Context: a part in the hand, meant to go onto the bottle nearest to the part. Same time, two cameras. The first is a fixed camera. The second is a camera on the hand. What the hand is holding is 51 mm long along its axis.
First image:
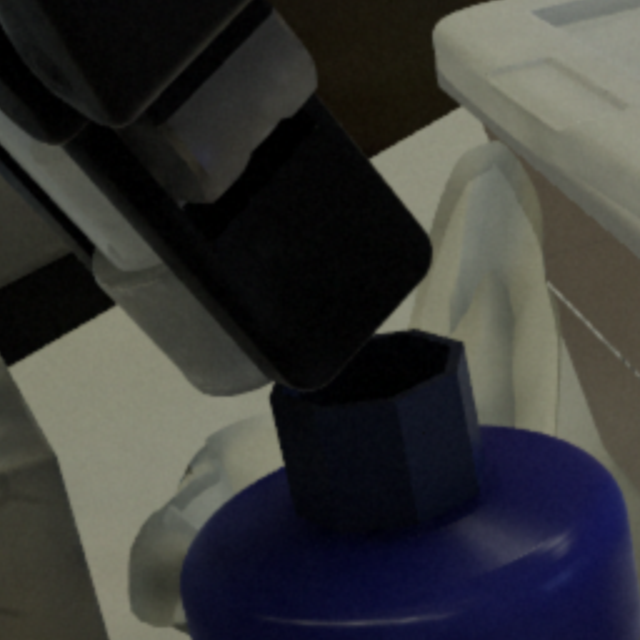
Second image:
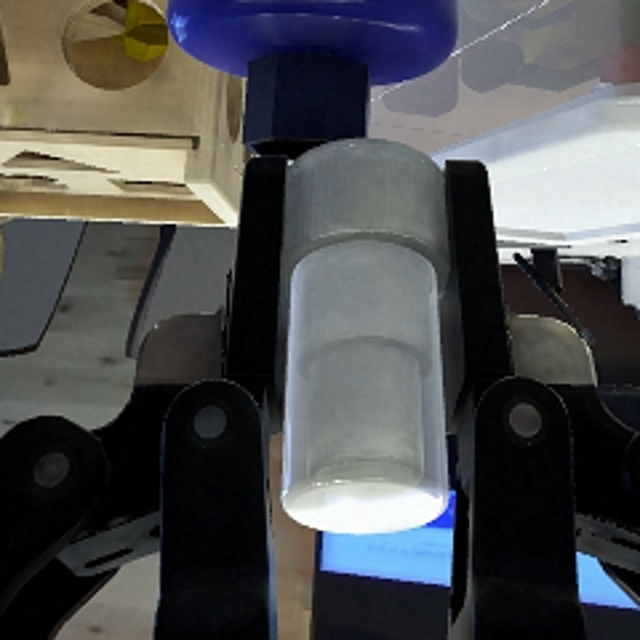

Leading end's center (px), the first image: (287, 301)
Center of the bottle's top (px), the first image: (366, 368)
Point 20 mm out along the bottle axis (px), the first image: (329, 194)
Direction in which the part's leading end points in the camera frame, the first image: [0.55, 0.64, 0.54]
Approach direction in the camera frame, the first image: [0.17, 0.91, 0.39]
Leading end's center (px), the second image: (363, 190)
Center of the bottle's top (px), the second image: (306, 151)
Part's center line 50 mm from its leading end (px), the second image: (365, 501)
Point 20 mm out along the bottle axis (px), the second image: (298, 269)
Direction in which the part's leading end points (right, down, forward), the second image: [-0.01, -0.74, 0.67]
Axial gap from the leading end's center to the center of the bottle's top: 6.8 mm
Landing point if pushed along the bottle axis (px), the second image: (365, 151)
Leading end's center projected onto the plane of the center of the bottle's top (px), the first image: (299, 357)
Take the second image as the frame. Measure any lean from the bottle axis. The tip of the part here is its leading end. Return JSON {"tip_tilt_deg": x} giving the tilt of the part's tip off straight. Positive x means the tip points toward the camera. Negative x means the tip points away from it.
{"tip_tilt_deg": -28.1}
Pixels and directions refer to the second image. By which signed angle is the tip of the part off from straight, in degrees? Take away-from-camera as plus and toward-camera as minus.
+28.1°
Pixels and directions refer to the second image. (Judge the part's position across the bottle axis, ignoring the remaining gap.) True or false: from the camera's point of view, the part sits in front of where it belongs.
True
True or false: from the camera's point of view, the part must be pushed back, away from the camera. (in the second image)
True
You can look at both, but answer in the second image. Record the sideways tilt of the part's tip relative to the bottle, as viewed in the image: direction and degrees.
Left, 1.5°
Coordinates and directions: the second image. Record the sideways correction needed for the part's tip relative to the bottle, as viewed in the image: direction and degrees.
Right, 1.5°
